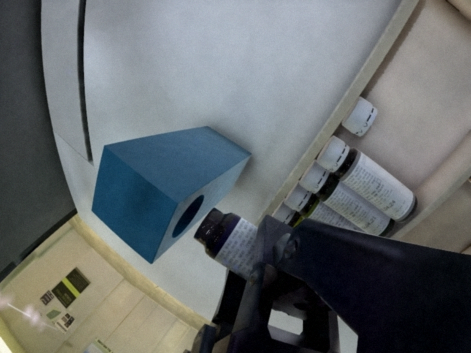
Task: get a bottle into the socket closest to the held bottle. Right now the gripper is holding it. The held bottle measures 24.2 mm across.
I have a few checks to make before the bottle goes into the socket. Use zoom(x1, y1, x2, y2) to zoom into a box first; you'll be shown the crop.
zoom(120, 110, 280, 270)
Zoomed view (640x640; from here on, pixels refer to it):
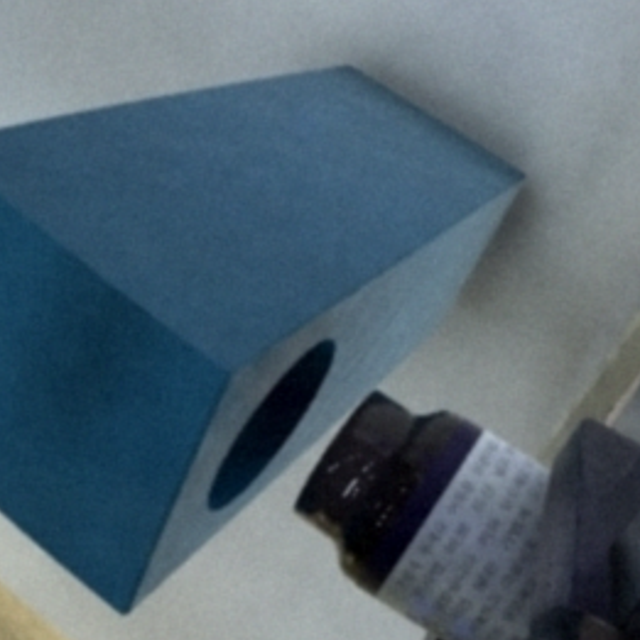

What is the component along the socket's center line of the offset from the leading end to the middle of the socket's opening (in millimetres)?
10

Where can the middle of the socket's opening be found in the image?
(273, 426)

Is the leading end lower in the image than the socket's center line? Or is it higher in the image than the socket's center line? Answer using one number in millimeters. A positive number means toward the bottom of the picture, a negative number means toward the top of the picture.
-2

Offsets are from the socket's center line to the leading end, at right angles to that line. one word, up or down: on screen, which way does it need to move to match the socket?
down

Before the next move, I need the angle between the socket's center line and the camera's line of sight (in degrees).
78

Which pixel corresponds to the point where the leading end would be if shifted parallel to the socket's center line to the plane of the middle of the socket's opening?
(268, 404)

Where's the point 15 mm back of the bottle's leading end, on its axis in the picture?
(440, 520)

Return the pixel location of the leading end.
(335, 452)

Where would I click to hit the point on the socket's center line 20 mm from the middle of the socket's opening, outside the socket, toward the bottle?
(397, 513)

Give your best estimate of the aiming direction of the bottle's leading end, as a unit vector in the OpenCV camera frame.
[-0.84, -0.53, 0.11]

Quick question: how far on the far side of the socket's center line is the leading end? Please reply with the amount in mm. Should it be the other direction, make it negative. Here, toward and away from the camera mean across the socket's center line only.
-10

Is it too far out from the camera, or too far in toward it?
Too far in toward the camera, 10 mm.

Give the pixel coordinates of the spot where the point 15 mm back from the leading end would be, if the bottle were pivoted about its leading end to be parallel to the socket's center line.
(439, 523)

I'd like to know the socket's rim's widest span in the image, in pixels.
210

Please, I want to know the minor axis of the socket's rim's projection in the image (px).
43

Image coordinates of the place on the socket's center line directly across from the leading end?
(335, 470)
